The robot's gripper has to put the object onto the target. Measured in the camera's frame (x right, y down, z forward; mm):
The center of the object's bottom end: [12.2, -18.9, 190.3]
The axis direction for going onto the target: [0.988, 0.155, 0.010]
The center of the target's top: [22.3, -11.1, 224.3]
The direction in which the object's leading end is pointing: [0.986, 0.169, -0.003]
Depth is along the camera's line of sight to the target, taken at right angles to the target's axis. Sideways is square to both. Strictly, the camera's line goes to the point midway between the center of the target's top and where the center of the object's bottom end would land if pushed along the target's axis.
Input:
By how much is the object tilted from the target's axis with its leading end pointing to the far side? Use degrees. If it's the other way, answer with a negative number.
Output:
-1
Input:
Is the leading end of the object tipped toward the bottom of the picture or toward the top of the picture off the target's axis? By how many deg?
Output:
Down, 1°
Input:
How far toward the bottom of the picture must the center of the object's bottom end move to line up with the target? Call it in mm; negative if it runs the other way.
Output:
9.0
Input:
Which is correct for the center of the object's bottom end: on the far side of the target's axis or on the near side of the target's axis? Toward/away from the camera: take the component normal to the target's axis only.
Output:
Near side
